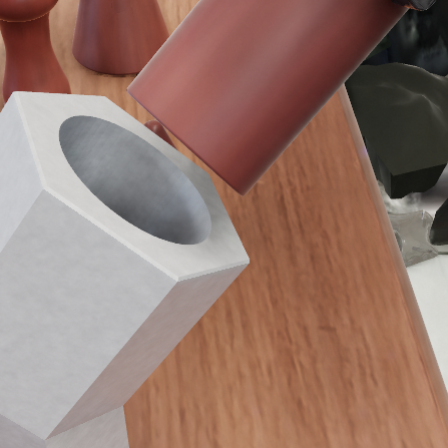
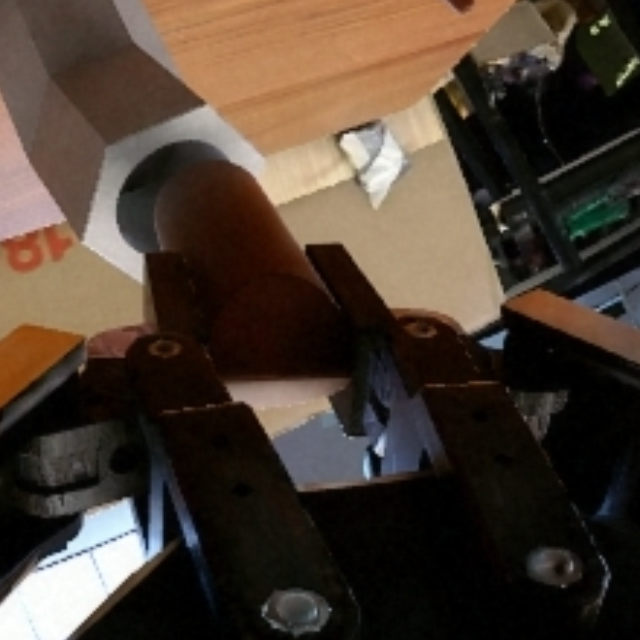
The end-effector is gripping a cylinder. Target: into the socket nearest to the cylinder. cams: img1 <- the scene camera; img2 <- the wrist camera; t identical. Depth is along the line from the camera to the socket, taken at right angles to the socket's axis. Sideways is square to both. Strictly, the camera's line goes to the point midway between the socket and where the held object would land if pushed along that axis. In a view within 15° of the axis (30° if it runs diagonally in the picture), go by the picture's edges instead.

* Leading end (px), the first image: (185, 145)
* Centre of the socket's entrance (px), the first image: (138, 178)
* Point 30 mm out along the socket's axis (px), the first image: (238, 44)
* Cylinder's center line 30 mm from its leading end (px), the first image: (302, 6)
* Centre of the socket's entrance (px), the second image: (177, 200)
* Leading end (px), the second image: (210, 213)
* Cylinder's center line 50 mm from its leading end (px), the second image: (252, 309)
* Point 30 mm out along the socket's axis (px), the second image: (234, 264)
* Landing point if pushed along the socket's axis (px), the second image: (189, 191)
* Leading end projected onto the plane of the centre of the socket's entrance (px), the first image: (148, 193)
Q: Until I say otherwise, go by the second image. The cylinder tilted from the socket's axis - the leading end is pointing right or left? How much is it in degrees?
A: Right, 8°
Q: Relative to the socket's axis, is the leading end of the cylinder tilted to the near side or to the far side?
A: Far side
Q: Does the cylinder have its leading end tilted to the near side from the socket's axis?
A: No
